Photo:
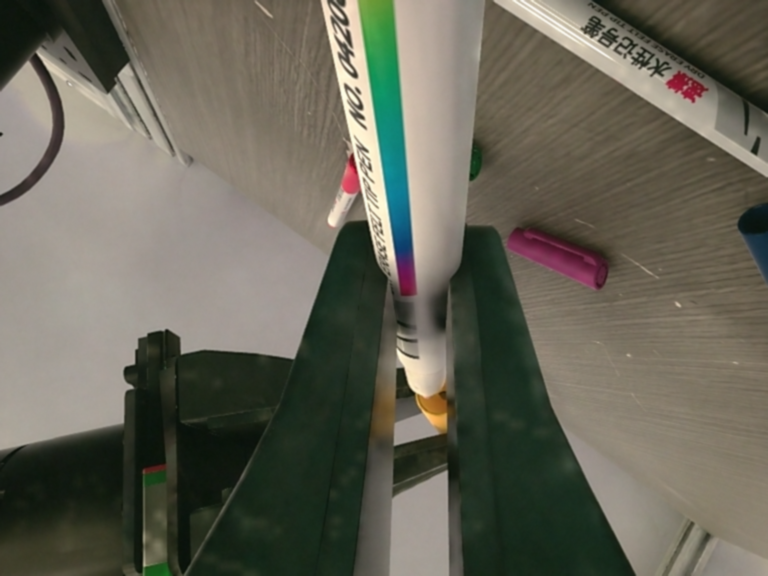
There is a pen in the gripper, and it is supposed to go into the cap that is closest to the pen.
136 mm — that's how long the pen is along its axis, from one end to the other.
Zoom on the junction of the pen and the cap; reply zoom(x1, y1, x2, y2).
zoom(380, 340, 490, 450)
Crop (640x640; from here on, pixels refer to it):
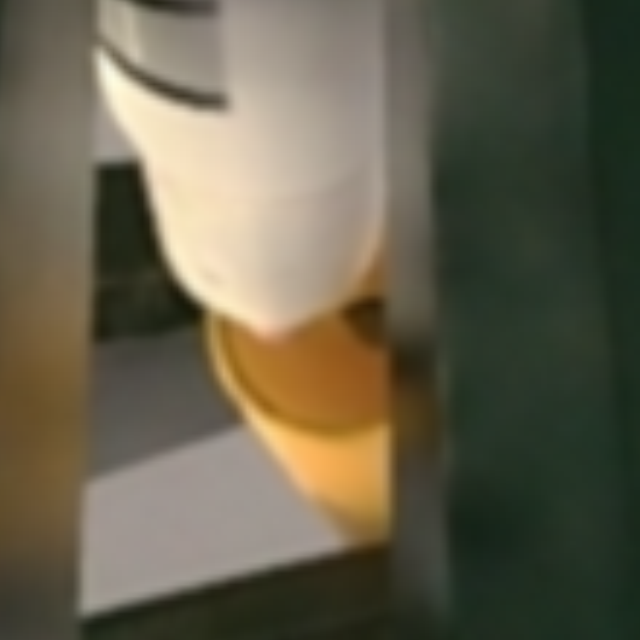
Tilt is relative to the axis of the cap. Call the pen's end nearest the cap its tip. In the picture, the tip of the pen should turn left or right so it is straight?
right
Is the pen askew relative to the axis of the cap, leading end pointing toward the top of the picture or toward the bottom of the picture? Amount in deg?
down, 1.3 degrees
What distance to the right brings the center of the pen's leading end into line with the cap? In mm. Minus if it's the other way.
2.3
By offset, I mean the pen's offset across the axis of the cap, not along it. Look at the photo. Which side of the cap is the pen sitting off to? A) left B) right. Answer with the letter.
A
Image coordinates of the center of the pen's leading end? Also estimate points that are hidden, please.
(276, 319)
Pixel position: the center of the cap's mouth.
(337, 313)
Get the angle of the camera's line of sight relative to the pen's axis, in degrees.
13.2 degrees
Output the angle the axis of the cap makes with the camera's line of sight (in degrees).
13.7 degrees
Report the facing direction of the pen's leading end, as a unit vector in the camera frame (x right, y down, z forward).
[0.08, 0.40, 0.91]
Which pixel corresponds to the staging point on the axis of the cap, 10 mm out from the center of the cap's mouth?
(303, 259)
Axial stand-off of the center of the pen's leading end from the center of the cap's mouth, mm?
Hard to tell from nearly end-on: probably 0 to 7 mm. A side view would settle it.
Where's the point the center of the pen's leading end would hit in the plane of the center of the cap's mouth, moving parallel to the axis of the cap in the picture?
(280, 325)
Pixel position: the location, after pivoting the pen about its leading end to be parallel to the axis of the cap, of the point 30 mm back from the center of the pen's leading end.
(143, 130)
